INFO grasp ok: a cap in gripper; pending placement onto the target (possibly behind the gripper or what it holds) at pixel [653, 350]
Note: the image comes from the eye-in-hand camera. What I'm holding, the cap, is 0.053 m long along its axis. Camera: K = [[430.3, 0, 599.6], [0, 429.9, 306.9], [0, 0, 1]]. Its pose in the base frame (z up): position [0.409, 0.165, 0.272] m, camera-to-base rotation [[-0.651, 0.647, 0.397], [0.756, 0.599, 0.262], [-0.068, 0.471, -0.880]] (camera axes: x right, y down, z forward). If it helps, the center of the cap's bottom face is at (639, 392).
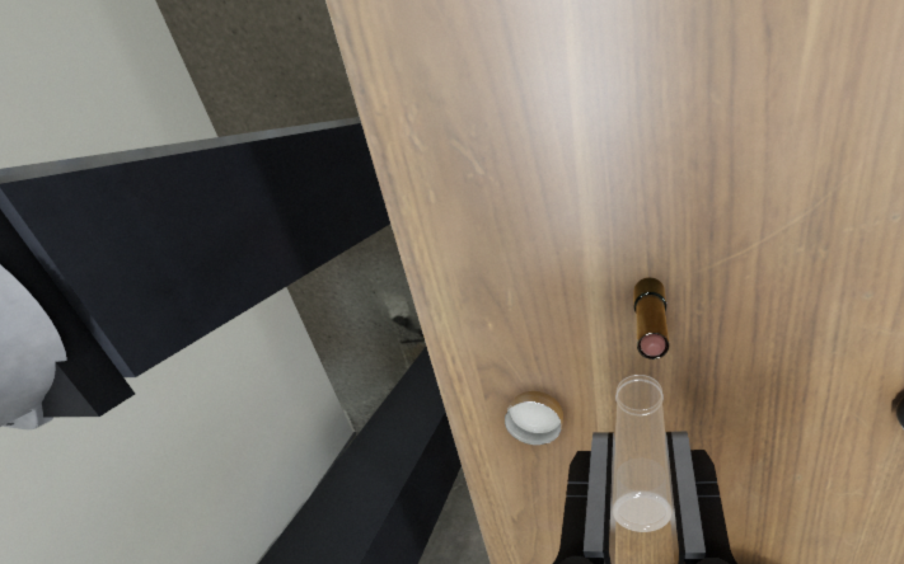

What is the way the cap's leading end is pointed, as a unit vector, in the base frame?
[-0.01, -0.01, -1.00]

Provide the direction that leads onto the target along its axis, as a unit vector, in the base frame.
[0.00, 0.00, -1.00]

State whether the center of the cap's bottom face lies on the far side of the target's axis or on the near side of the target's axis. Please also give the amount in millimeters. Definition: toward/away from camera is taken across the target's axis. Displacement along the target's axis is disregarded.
2 mm to the near side

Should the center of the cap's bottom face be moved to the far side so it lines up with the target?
Yes

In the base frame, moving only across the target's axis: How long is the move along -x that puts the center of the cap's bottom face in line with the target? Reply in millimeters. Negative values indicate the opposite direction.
4

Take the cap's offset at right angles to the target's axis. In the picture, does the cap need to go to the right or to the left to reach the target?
It needs to go to the right.

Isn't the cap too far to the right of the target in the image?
No
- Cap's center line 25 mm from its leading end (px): (640, 441)
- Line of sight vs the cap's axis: 40 degrees
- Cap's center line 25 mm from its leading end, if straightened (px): (640, 440)
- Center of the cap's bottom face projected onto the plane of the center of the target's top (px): (638, 347)
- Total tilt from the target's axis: 1 degree
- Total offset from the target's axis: 7 mm
